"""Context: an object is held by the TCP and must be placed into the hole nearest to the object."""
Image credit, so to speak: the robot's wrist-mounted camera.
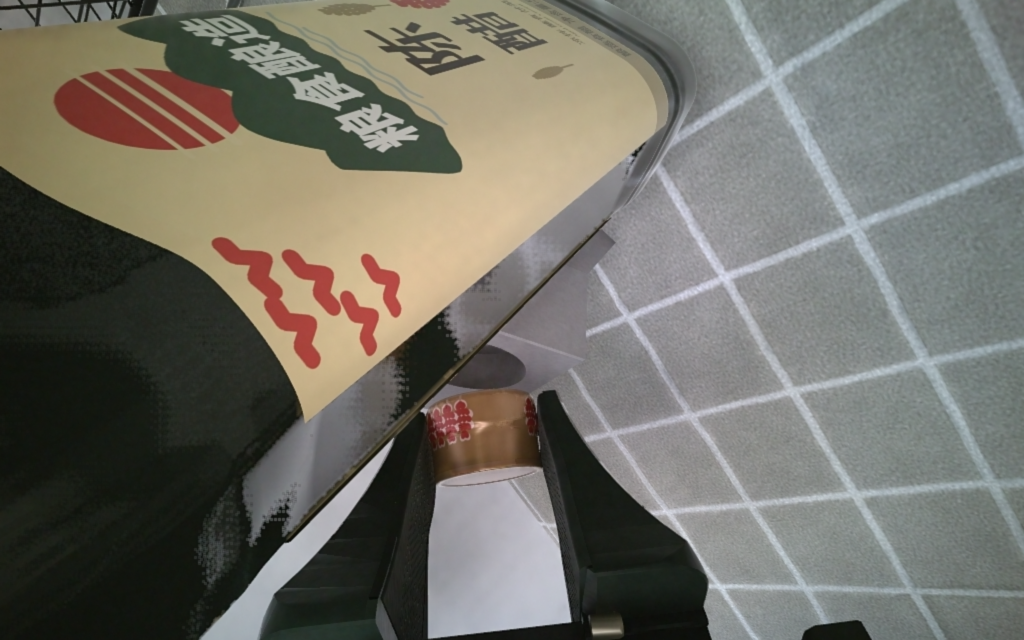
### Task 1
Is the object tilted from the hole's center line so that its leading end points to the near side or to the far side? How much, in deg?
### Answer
near side, 5°
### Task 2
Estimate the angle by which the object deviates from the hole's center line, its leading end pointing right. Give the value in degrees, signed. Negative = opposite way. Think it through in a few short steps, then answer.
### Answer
Leading end at (480, 404)
20 mm back along its center line: (488, 469)
If it were straight, that would be at (471, 468)
The difference has a component of 17.2 px right
At about 3.4 px/mm, that's 17.2 / 3.4 = 5.1 mm
Its back end leans asin(5.1 / 20) = 15° that way, so its leading end points left
Answer: -15
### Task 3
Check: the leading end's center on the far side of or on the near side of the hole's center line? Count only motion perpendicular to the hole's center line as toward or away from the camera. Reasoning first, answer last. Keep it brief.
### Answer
Leading end at (480, 404), hole at (469, 367)
Gap along the axis ≈ 10.1 mm
Pushed straight in, it lands at (483, 374)
Its miss has a component of 5.7 px to the far side
Scale that way ≈ 1.29 px/mm
Offset = 5.7 / 1.29 = 4.4 mm
Answer: far side
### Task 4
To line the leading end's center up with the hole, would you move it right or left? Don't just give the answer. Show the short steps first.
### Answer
Leading end at (480, 404), hole at (469, 367)
Gap along the axis ≈ 10.1 mm
Pushed straight in, it lands at (483, 374)
Its miss has a component of 14.9 px right
Scale that way ≈ 3.16 px/mm
Offset = 14.9 / 3.16 = 4.7 mm
Answer: left
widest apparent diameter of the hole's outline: 113 px
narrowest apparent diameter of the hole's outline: 47 px
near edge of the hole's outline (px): (472, 341)
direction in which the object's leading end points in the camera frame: [-0.15, -0.91, 0.39]
